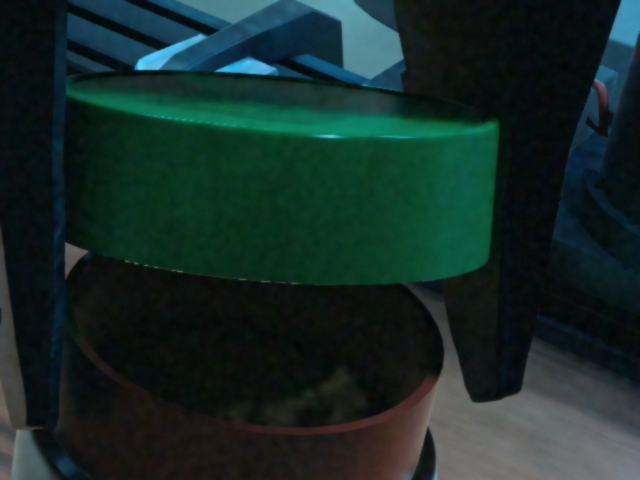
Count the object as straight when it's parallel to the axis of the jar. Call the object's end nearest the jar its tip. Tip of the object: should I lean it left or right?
Left.

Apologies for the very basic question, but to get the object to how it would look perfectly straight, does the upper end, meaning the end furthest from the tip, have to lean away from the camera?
No

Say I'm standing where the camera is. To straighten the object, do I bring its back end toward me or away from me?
Toward

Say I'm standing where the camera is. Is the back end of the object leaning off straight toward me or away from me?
Away

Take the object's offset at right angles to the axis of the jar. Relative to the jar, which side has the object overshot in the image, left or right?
Left

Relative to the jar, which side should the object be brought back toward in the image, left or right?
Right

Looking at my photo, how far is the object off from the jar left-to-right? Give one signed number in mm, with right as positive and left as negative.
-1 mm

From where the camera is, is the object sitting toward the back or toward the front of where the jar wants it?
back
